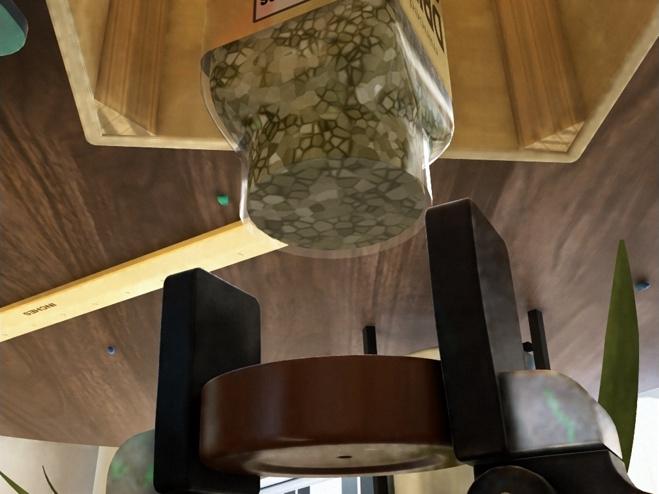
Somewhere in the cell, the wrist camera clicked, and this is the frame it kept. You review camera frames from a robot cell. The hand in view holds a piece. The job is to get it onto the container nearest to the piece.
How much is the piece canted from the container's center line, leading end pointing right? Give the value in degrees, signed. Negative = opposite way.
0
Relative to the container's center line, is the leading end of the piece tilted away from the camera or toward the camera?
toward
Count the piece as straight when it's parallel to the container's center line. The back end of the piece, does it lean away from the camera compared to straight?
Yes
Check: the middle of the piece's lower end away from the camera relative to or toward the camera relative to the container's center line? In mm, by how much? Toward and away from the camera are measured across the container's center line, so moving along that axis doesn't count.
toward, 4.0 mm
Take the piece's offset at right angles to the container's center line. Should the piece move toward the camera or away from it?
away
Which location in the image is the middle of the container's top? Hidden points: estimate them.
(335, 214)
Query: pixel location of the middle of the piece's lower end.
(342, 388)
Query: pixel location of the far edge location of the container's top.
(337, 260)
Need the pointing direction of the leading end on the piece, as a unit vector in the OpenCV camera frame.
[-0.02, -0.92, 0.39]
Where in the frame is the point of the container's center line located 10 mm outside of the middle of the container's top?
(337, 260)
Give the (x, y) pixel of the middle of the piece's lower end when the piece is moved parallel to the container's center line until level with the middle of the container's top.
(336, 202)
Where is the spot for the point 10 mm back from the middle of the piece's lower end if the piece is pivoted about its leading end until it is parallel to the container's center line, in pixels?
(344, 450)
